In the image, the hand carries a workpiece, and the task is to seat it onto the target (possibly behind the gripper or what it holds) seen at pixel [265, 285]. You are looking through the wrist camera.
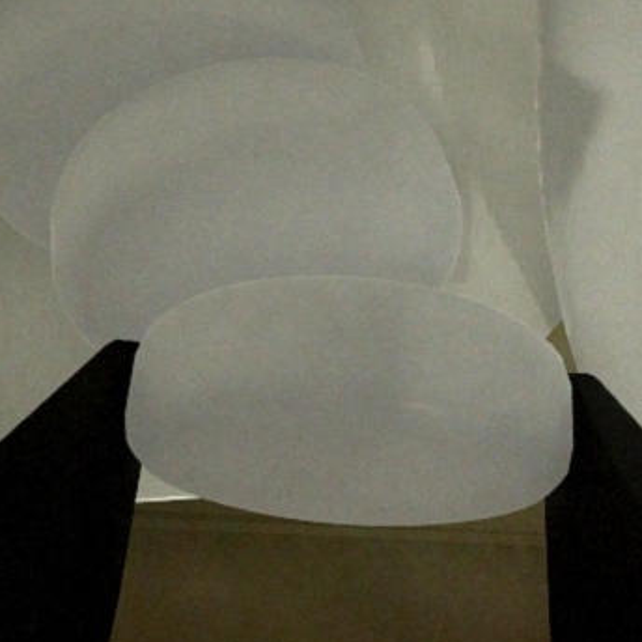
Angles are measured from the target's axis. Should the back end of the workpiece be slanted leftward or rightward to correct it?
It should be slanted rightward.
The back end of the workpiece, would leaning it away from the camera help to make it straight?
No
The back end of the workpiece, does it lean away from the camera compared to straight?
Yes
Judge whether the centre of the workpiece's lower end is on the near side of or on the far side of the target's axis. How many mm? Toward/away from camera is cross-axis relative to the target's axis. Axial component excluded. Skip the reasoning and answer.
4.5 mm to the far side
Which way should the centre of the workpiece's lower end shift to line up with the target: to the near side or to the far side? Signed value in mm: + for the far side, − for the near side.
-4.5
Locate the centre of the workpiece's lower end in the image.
[353, 356]
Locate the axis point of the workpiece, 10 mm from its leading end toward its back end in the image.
[347, 451]
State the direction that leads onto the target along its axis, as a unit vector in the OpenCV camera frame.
[-0.19, -0.72, 0.67]
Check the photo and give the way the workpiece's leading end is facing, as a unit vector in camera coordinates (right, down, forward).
[0.06, -0.87, 0.50]
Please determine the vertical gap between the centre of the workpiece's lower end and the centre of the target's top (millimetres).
7.9
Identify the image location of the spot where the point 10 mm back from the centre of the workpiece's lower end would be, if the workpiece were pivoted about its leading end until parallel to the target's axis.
[373, 440]
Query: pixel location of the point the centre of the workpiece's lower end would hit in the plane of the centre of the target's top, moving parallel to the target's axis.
[340, 296]
